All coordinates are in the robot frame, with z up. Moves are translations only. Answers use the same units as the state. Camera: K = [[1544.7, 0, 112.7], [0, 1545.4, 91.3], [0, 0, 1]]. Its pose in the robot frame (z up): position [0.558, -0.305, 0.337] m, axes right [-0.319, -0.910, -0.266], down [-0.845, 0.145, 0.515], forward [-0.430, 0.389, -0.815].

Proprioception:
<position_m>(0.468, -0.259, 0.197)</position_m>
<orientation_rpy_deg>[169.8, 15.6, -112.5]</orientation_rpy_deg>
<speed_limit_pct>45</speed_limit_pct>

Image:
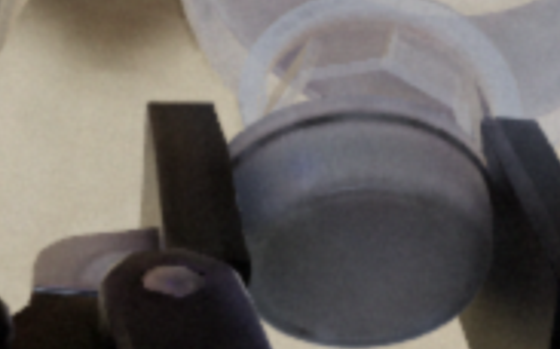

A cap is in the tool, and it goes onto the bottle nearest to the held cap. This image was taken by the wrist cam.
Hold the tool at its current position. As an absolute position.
(0.468, -0.259, 0.197)
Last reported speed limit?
45%
